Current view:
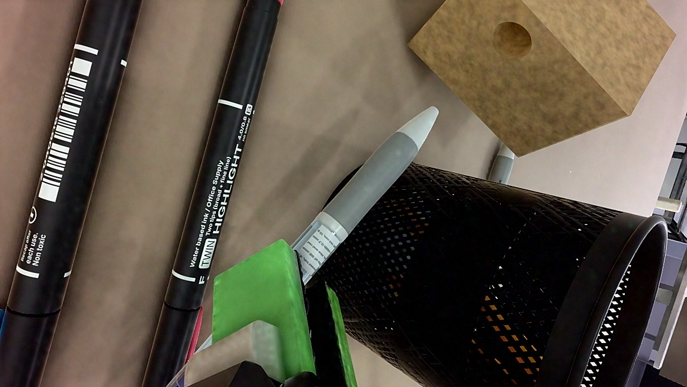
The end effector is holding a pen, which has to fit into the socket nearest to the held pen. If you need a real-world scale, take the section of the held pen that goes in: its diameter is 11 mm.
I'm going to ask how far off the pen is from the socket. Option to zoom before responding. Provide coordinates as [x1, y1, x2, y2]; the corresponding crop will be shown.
[320, 0, 590, 270]
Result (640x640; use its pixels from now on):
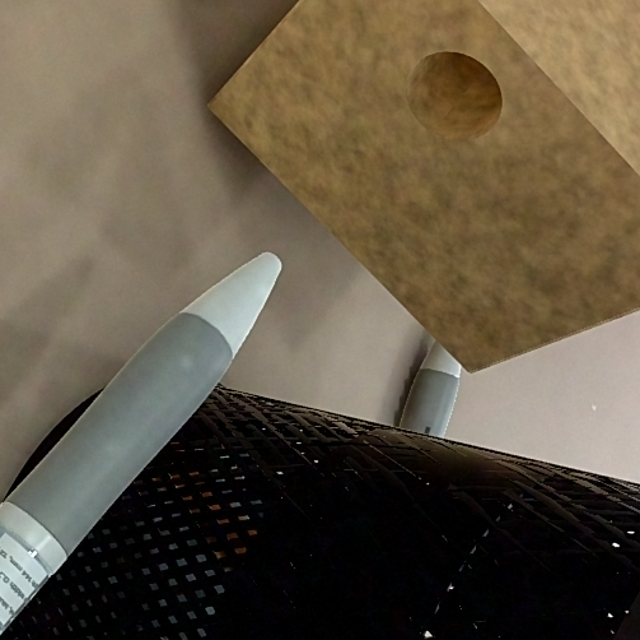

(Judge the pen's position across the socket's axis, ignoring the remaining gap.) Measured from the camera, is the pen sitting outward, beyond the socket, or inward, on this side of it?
Outward

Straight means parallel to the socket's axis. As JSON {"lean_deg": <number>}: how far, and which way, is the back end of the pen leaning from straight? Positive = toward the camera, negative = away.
{"lean_deg": -5.9}

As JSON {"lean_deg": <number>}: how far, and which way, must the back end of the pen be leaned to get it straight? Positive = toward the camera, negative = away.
{"lean_deg": 5.9}

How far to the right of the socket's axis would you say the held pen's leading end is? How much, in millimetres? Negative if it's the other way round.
-5.0

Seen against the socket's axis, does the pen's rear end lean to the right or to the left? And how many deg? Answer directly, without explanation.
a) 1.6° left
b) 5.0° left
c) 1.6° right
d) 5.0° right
a

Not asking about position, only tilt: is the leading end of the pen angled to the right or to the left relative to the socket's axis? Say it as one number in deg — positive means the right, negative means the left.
1.6

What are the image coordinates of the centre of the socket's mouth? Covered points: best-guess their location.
(452, 97)

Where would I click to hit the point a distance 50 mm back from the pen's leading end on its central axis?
(36, 527)

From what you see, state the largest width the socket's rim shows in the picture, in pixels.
99 px

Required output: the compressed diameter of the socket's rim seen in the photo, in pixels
84 px

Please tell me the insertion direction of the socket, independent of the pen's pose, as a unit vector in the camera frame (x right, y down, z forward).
[0.61, -0.71, 0.35]

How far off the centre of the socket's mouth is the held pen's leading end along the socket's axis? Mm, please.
35.1 mm

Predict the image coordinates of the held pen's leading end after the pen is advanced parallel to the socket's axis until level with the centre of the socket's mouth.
(396, 112)

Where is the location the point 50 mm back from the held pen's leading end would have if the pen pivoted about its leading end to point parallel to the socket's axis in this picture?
(50, 526)
